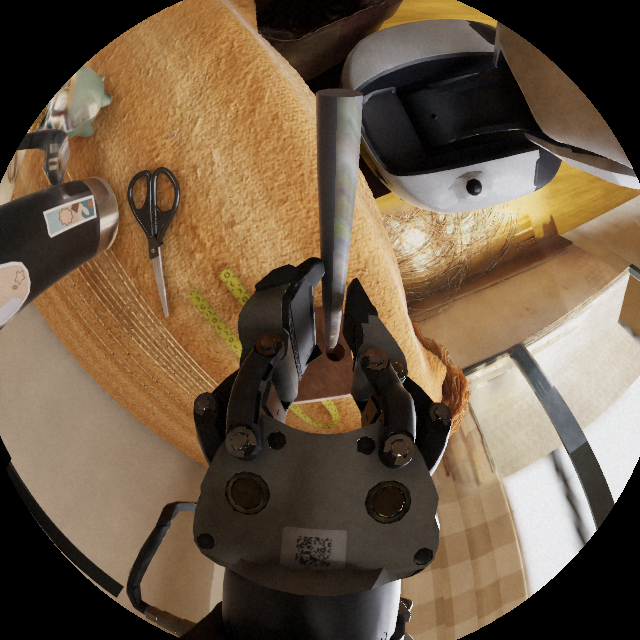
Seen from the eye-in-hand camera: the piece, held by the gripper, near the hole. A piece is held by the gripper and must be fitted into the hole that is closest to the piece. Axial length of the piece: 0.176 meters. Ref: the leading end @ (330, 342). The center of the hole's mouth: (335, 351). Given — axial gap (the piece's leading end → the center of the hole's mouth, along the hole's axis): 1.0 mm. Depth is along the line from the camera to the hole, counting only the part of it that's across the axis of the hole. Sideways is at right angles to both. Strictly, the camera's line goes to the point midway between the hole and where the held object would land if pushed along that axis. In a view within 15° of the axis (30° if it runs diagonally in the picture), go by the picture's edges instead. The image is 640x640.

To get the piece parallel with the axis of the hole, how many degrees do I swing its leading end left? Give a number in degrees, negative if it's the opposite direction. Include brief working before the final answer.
Leading end at (330, 342)
50 mm back along its center line: (332, 317)
If it were straight, that would be at (338, 319)
The difference has a component of 6.7 px left
At about 1.57 px/mm, that's 6.7 / 1.57 = 4.3 mm
Its tail end leans asin(4.3 / 50) = 5° that way, so its leading end points right
Final answer: 5
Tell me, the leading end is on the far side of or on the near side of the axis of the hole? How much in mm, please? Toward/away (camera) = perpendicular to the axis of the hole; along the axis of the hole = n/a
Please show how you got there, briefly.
Leading end at (330, 342), hole at (335, 351)
Gap along the axis ≈ 1.0 mm
Pushed straight in, it lands at (330, 342)
Its miss has a component of 6.6 px to the far side
Scale that way ≈ 1.15 px/mm
Offset = 6.6 / 1.15 = 5.7 mm
Final answer: 5.7 mm to the far side
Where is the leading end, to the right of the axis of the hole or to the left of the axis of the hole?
left
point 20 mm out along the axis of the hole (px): (338, 344)
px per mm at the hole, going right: 1.2
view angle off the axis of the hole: 16°
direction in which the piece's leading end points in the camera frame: [0.03, 0.40, 0.92]
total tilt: 5°
